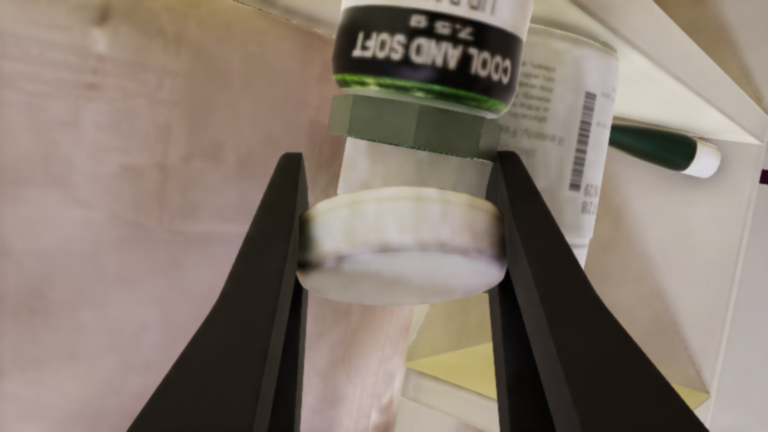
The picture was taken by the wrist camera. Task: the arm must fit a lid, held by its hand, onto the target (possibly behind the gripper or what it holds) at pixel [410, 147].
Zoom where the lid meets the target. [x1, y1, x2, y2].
[160, 32, 560, 432]
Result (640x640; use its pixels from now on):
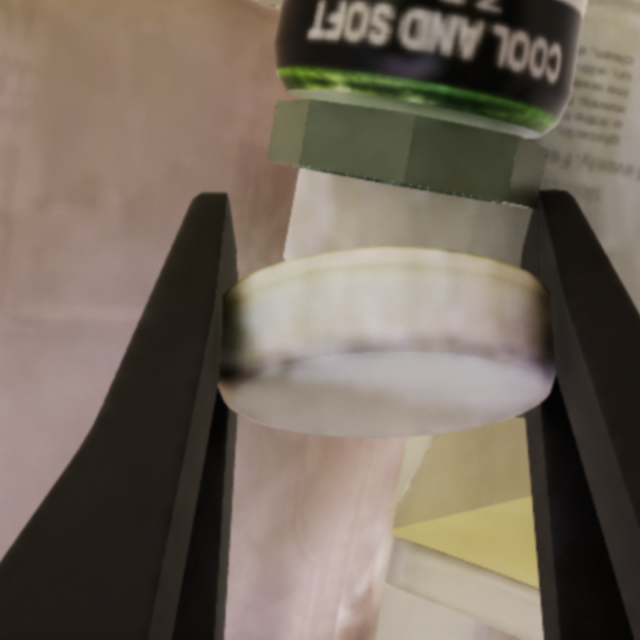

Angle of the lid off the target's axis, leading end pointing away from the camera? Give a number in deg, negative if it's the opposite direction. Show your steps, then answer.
If it were straight, the lid would be seen about 95° from end-on
It's seen about 70° from end-on
Its tail end leans 95 - 70 = 25° towards the camera, so its leading end points away from the camera
=> 25

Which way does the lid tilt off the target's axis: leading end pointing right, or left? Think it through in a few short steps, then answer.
Leading end at (383, 309)
10 mm back along its center line: (386, 408)
If it were straight, that would be at (366, 408)
The difference has a component of 19.8 px right
At about 10.29 px/mm, that's 19.8 / 10.29 = 1.9 mm
Its tail end leans asin(1.9 / 10) = 11° that way, so its leading end points left
=> Left
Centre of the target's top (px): (401, 185)
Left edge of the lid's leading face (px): (216, 310)
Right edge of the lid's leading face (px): (548, 309)
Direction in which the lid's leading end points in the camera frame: [-0.02, -0.93, 0.36]
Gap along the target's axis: 12.4 mm
